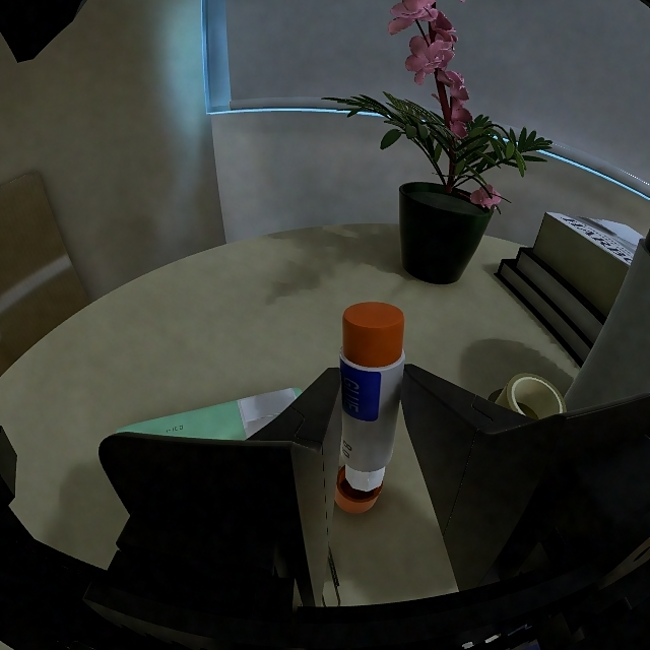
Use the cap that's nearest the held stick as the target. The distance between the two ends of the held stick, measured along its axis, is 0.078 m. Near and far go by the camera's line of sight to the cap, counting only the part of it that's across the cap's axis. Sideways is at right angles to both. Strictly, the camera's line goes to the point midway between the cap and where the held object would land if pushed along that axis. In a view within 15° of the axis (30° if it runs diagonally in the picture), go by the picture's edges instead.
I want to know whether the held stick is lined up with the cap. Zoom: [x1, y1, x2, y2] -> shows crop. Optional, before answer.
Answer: [280, 340, 460, 520]
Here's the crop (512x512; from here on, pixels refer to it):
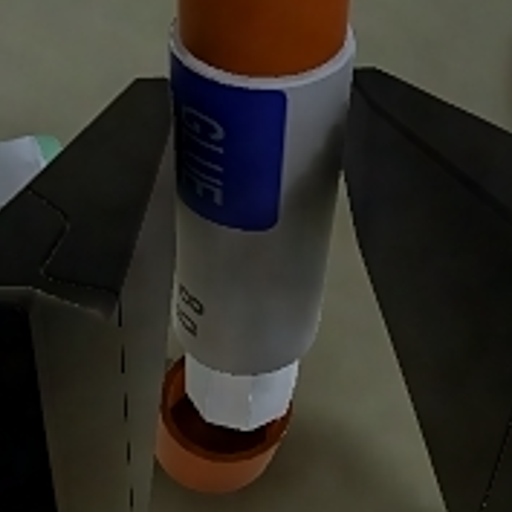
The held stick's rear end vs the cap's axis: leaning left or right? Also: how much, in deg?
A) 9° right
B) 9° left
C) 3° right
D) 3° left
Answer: B
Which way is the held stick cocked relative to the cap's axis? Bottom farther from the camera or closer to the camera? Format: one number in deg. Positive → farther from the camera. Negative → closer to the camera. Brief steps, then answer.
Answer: If it were straight, the held stick would be seen about 24° from end-on
It's seen about 36° from end-on
Its rear end leans 36 - 24 = 12° farther from the camera, so its bottom points closer to the camera
Answer: -12
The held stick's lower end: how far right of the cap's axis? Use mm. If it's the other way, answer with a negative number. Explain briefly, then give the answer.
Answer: Bottom at (241, 386), cap at (226, 401)
Gap along the axis ≈ 6.4 mm
Pushed straight in, it lands at (235, 401)
Its miss has a component of 9.1 px right
Scale that way ≈ 6.25 px/mm
Offset = 9.1 / 6.25 = 1.5 mm
Answer: 1.5
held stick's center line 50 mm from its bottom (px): (257, 137)
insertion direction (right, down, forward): [-0.03, 0.76, 0.65]
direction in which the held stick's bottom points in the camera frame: [0.04, 0.89, 0.46]
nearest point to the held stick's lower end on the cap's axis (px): (231, 386)
